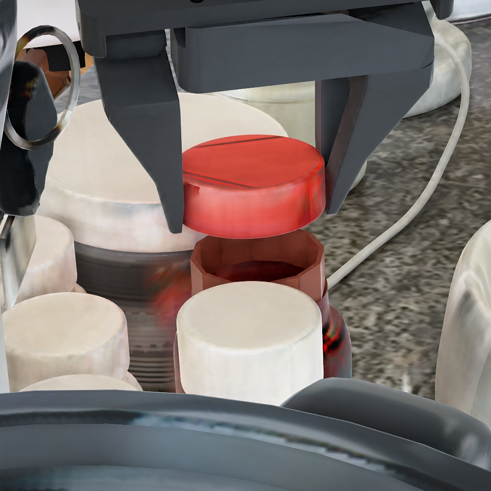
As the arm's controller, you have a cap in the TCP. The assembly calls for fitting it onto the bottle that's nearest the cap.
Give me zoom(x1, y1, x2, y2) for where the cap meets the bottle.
zoom(140, 100, 390, 350)
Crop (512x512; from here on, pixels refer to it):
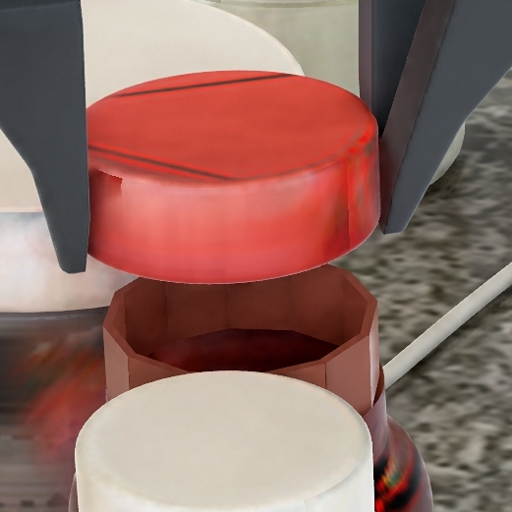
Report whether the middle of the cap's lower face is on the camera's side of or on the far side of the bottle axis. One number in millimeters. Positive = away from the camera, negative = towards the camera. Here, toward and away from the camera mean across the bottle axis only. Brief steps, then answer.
Bottom at (226, 223), bottle at (240, 312)
Gap along the axis ≈ 9.3 mm
Pushed straight on, it lands at (228, 278)
Its miss has a component of 35.0 px away from the camera
Scale that way ≈ 3.08 px/mm
Offset = 35.0 / 3.08 = 11.4 mm
So: 11.4
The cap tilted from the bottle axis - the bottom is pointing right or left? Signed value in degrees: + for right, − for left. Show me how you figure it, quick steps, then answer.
Bottom at (226, 223)
10 mm back along its center line: (222, 162)
If it were straight, that would be at (223, 163)
The difference has a component of 0.7 px left
At about 6.67 px/mm, that's 0.7 / 6.67 = 0.1 mm
Its tail end leans asin(0.1 / 10) = 1° that way, so its bottom points right
So: 1
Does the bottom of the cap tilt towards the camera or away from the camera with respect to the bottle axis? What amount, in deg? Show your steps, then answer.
Bottom at (226, 223)
10 mm back along its center line: (222, 162)
If it were straight, that would be at (223, 163)
The difference has a component of 1.7 px away from the camera
At about 2.91 px/mm, that's 1.7 / 2.91 = 0.6 mm
Its tail end leans asin(0.6 / 10) = 3° that way, so its bottom points towards the camera
So: Towards, 3°
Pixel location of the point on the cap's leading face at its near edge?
(228, 287)
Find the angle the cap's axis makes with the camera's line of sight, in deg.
67°
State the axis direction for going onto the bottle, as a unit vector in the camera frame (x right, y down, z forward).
[0.04, 0.88, 0.47]
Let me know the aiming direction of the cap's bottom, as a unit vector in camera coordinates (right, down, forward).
[0.05, 0.91, 0.41]
